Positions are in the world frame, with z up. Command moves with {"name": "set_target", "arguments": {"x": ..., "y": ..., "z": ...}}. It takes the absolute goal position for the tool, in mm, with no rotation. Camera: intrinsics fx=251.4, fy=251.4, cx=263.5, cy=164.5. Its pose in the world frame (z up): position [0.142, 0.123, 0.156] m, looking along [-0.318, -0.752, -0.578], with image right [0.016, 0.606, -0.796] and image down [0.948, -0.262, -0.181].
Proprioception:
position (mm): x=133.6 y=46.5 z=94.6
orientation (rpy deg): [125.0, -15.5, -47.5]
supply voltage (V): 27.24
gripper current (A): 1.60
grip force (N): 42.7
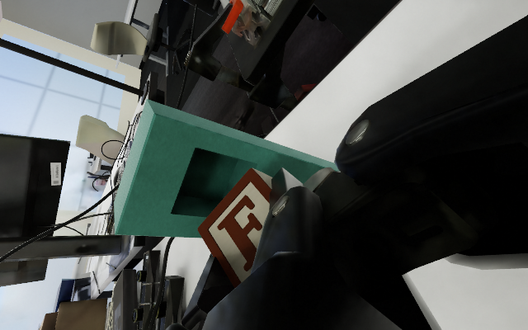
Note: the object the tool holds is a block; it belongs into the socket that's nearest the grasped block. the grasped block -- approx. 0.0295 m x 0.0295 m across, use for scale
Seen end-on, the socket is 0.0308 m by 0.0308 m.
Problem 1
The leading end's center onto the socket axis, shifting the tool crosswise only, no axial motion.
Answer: {"name": "set_target", "arguments": {"x": 136.3, "y": 44.2, "z": 99.3}}
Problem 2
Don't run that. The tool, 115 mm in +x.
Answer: {"name": "set_target", "arguments": {"x": 248.6, "y": 46.5, "z": 94.6}}
